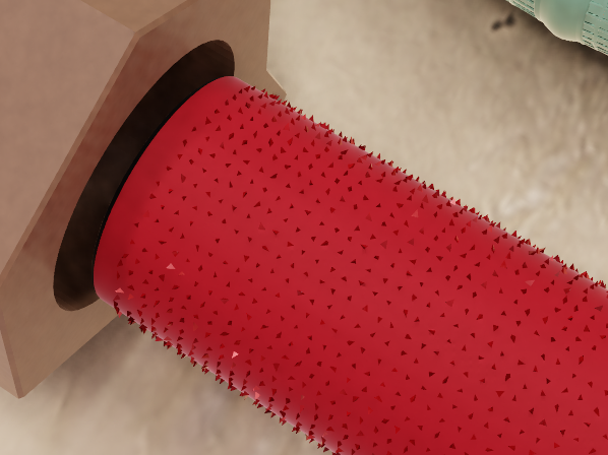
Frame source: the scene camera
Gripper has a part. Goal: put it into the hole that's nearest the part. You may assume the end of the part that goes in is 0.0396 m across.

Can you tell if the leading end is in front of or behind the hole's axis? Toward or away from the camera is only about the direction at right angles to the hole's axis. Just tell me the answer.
Behind
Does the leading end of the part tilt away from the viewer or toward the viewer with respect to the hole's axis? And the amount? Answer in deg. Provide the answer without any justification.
3° away
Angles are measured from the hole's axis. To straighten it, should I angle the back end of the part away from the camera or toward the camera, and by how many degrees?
Away from the camera, 3 degrees
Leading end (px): (167, 186)
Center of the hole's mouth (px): (147, 176)
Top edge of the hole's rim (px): (228, 44)
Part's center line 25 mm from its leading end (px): (310, 274)
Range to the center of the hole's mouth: 23.9 cm
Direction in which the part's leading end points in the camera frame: [-0.81, -0.47, 0.36]
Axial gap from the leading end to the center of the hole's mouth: 2 mm
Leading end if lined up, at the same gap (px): (161, 185)
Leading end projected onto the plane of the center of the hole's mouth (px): (153, 178)
